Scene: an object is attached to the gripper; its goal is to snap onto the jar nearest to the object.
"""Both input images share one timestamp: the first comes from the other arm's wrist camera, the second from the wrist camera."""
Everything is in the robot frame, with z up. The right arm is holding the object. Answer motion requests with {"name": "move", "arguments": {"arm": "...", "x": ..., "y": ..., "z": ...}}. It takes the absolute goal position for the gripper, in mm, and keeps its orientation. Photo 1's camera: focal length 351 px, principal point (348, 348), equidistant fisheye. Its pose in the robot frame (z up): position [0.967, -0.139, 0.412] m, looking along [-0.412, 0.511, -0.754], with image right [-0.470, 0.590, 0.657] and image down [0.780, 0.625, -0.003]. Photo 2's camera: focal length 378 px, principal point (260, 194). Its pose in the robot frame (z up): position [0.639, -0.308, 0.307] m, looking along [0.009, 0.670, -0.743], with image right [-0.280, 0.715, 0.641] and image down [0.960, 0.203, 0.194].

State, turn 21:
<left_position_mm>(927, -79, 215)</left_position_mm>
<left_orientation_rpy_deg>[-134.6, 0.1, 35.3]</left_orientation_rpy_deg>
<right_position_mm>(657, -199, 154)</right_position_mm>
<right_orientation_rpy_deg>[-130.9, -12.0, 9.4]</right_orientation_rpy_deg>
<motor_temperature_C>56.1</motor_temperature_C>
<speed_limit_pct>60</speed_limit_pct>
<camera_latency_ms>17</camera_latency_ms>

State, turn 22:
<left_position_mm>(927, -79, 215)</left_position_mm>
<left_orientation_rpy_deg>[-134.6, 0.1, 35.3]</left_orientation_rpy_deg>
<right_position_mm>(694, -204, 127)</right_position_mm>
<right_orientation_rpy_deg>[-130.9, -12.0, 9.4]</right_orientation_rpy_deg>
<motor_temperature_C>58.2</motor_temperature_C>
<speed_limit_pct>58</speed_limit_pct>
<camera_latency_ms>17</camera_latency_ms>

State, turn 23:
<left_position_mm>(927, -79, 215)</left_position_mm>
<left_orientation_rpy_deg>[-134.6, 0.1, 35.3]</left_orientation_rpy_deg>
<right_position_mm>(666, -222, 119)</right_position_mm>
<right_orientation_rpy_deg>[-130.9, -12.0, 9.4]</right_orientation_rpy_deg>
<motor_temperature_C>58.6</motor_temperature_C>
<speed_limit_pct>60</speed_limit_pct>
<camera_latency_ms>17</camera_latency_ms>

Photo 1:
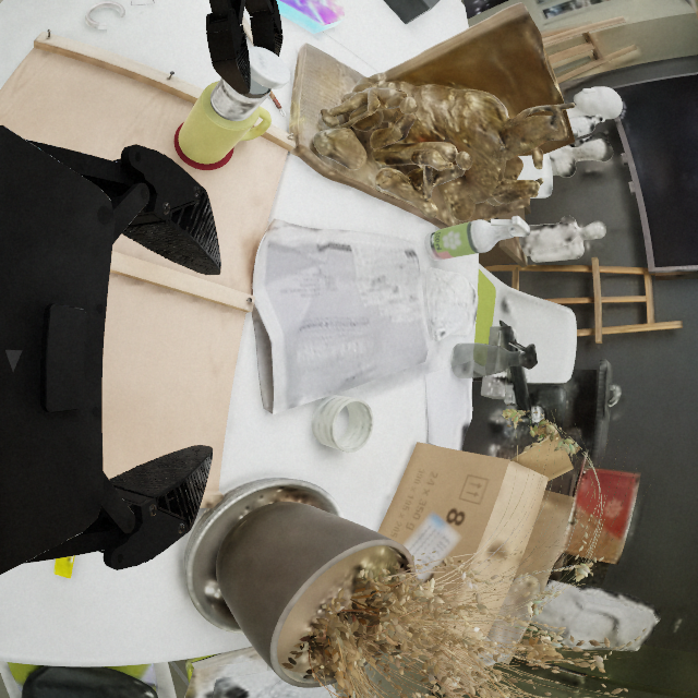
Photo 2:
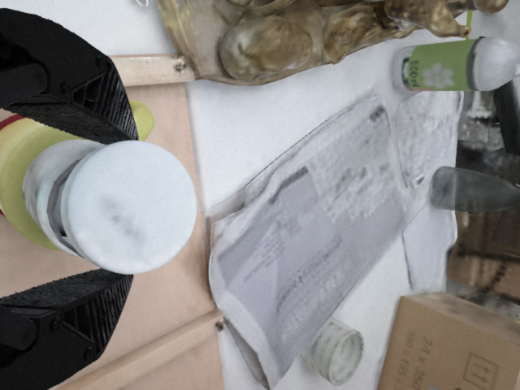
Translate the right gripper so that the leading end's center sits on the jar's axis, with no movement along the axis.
{"name": "move", "arguments": {"arm": "right", "x": 671, "y": -225, "z": 119}}
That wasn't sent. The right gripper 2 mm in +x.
{"name": "move", "arguments": {"arm": "right", "x": 668, "y": -222, "z": 119}}
